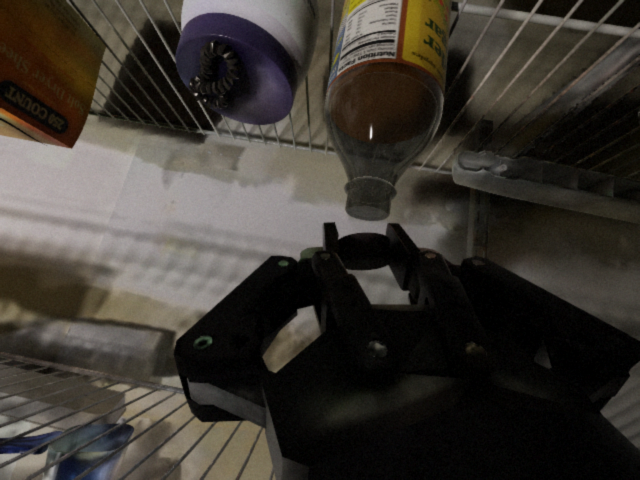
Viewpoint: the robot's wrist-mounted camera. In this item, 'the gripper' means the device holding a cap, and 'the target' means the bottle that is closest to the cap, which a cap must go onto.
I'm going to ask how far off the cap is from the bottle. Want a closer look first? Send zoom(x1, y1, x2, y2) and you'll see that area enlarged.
zoom(320, 190, 420, 290)
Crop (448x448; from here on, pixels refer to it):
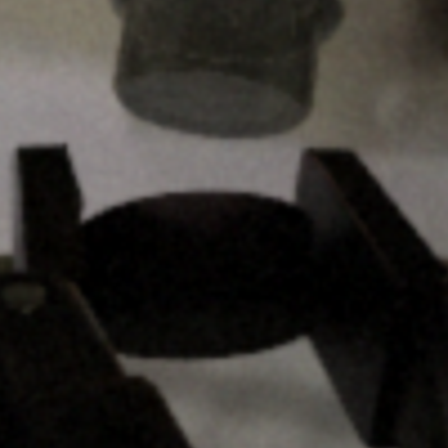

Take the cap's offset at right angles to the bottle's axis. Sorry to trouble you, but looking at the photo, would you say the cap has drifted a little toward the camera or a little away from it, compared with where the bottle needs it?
away

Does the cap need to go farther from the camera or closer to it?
Closer to the camera, by 7 mm.

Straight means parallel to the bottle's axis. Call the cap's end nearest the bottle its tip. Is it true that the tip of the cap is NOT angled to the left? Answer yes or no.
no

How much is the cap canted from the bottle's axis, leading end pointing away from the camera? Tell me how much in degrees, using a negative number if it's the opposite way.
+5.7

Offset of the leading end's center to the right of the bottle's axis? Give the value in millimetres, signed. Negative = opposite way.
0

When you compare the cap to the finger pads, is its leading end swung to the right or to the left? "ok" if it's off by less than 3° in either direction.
ok

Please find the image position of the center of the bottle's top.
x=208, y=107

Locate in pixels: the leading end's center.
x=191, y=234

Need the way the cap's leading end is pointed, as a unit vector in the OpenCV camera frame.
[-0.01, -0.93, 0.36]

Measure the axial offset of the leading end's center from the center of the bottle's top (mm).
14

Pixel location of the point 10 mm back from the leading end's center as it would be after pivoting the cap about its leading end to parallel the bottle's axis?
x=179, y=311

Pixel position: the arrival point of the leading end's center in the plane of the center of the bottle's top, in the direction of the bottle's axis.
x=208, y=128
